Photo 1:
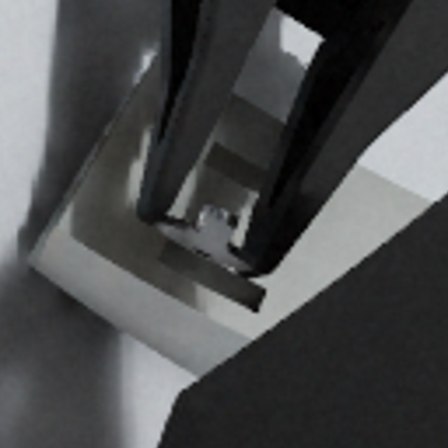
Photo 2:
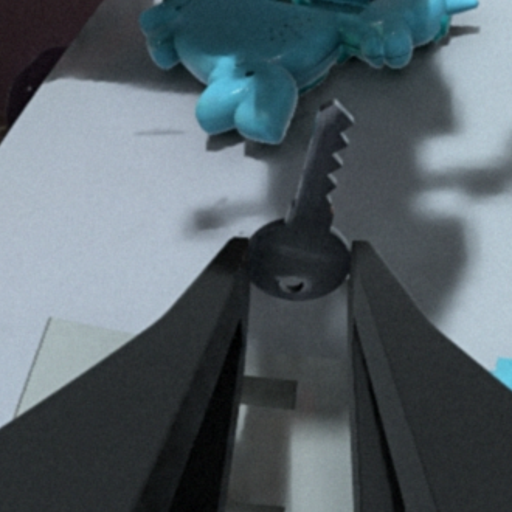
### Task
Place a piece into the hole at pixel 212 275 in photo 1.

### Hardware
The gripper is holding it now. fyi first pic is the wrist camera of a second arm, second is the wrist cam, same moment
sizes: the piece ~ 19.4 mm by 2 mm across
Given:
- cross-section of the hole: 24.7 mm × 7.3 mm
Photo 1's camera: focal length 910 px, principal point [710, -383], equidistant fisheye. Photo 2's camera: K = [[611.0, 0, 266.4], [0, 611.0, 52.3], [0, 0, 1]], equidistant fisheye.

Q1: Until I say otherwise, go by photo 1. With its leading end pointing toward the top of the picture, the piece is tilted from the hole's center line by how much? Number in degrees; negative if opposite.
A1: 14

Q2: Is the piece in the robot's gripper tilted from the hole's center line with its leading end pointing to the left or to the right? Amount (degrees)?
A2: 5 degrees right

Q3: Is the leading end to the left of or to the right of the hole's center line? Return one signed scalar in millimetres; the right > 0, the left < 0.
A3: -7.6

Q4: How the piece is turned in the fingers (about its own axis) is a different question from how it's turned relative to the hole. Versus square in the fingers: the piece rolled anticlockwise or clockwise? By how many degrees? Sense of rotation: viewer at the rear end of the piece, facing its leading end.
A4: 1 degree anticlockwise

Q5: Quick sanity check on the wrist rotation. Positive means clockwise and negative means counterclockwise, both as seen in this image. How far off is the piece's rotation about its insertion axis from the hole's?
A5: -2°

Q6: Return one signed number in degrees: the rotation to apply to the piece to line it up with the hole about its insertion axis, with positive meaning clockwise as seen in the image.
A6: 2

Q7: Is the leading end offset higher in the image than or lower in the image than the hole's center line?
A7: Lower

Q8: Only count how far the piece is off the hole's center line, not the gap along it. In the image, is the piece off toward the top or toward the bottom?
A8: Bottom
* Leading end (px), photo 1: [202, 251]
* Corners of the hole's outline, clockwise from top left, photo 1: [168, 235], [267, 289], [258, 314], [157, 260]
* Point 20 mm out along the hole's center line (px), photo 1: [238, 251]
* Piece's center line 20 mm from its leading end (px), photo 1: [211, 236]
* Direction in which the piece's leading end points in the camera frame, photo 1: [-0.53, 0.69, 0.49]
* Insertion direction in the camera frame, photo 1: [-0.62, 0.74, 0.25]
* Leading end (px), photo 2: [287, 296]
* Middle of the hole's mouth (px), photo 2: [240, 389]
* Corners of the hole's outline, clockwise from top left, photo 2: [187, 367], [297, 380], [294, 410], [182, 395]
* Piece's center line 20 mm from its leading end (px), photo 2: [308, 215]
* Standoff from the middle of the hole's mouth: 29.1 mm
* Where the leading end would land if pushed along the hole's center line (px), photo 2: [278, 361]
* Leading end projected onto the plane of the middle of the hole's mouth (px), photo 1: [169, 287]

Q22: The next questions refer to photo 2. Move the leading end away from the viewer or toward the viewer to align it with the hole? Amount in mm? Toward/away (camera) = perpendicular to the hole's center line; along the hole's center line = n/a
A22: 8.0 mm toward

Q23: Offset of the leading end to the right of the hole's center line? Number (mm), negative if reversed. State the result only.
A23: 8.0

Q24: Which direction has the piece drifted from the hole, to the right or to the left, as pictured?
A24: It has drifted to the right.
